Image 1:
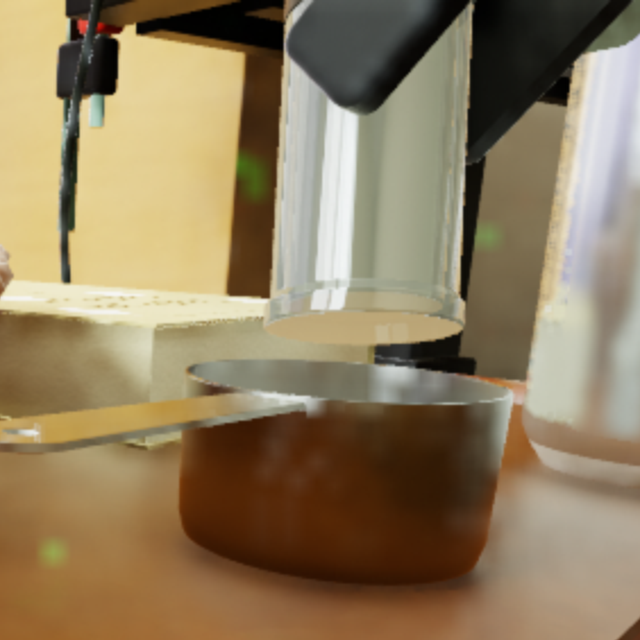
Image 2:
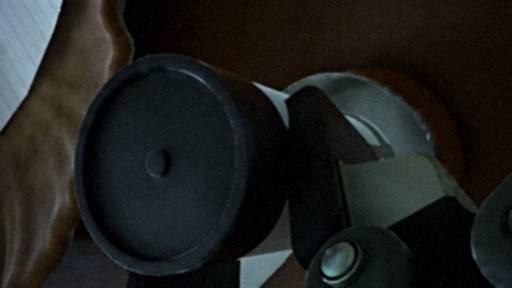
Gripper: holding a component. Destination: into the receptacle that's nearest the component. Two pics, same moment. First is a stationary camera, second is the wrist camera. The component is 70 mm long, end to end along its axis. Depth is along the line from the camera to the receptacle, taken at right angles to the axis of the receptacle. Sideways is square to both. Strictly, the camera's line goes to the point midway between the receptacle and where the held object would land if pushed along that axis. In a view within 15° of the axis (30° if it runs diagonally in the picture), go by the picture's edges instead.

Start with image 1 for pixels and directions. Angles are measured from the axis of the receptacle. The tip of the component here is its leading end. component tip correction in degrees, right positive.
-3

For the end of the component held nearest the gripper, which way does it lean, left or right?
left

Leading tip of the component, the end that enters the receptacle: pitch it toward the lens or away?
Away

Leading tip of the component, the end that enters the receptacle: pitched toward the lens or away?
Toward the lens

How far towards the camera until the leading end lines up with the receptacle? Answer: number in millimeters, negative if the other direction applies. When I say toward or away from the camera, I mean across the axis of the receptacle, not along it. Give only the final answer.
2.7

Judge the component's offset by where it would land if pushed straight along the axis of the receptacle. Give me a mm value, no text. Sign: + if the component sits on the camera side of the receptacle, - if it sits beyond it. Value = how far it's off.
-2.7
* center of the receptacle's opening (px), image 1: (340, 378)
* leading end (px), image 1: (360, 329)
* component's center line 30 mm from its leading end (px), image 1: (368, 164)
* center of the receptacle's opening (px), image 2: (336, 175)
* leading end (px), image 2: (333, 177)
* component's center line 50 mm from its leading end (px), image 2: (227, 169)
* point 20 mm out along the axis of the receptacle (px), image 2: (301, 194)
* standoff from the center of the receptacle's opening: 8.7 mm
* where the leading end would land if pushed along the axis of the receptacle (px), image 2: (347, 170)
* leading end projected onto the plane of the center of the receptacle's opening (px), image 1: (354, 377)

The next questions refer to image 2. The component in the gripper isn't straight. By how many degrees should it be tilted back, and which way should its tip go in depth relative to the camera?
10°, tip toward the camera

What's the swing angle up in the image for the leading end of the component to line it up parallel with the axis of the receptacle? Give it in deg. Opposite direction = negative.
12

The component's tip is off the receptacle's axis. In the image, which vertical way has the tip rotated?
Down
